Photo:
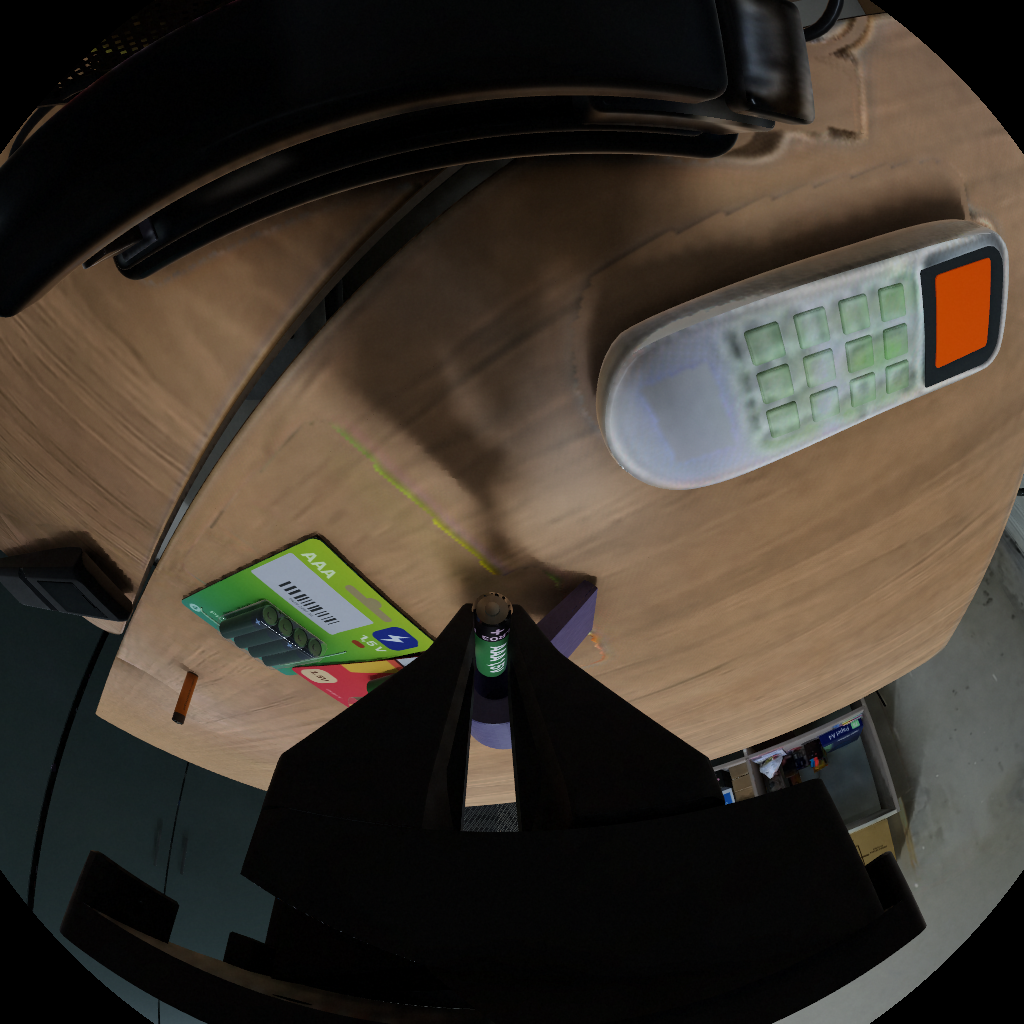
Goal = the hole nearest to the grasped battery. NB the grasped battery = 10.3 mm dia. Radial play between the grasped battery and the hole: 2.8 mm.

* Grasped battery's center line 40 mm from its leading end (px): [492, 615]
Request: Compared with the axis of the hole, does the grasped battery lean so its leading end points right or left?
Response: Left
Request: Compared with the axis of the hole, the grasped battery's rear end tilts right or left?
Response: Right
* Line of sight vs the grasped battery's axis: 18°
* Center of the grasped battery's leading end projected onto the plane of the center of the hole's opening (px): [494, 672]
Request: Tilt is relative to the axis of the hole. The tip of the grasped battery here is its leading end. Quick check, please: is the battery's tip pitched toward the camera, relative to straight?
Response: No
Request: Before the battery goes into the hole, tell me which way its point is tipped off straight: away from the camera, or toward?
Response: Away
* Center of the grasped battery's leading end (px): [491, 663]
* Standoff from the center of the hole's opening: 8 mm
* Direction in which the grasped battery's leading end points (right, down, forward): [-0.05, 0.62, 0.79]
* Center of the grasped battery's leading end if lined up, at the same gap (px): [492, 669]
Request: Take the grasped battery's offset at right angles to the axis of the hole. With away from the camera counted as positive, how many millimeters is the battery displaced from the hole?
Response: 3 mm
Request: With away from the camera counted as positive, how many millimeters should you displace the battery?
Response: -3 mm
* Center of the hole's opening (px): [495, 679]
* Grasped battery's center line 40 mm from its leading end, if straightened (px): [473, 596]
